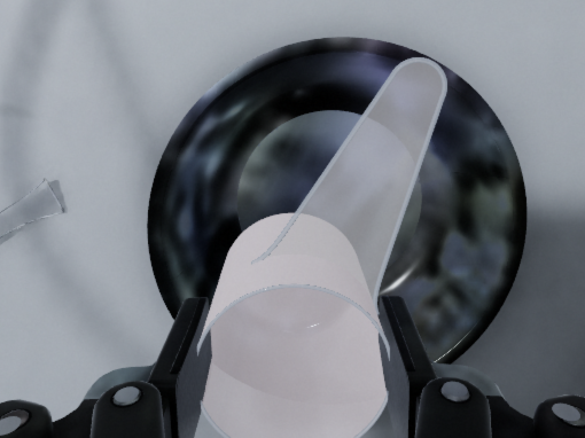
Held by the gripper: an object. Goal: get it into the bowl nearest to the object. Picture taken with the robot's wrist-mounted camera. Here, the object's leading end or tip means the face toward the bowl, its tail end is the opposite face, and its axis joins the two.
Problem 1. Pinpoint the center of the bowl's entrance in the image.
(342, 229)

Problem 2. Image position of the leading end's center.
(291, 272)

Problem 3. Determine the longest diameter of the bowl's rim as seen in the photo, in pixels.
353

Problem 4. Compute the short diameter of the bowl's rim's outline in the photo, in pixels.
334

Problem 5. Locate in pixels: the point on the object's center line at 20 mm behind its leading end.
(292, 308)

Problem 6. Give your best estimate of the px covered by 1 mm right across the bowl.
2.9

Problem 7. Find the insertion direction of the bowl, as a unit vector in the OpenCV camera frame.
[-0.07, -0.14, 0.99]

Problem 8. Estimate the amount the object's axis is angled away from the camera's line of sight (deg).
29

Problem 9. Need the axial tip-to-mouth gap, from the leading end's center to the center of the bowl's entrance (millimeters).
9.0

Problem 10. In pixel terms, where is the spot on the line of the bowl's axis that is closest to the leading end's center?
(346, 239)

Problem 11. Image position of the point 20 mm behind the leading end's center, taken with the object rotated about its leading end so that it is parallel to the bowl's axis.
(295, 303)

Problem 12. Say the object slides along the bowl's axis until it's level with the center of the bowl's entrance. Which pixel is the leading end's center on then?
(290, 260)

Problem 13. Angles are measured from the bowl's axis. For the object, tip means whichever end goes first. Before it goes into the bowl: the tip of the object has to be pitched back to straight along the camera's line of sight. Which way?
Away from the lens

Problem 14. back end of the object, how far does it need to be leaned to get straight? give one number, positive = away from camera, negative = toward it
-3°

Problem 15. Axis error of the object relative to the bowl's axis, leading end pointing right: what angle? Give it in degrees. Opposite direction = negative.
4

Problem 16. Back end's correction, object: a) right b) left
a

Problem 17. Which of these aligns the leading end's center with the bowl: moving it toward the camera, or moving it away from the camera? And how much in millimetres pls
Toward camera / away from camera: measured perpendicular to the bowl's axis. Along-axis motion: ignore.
6.0 mm toward

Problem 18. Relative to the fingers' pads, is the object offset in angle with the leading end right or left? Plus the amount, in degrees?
1° left
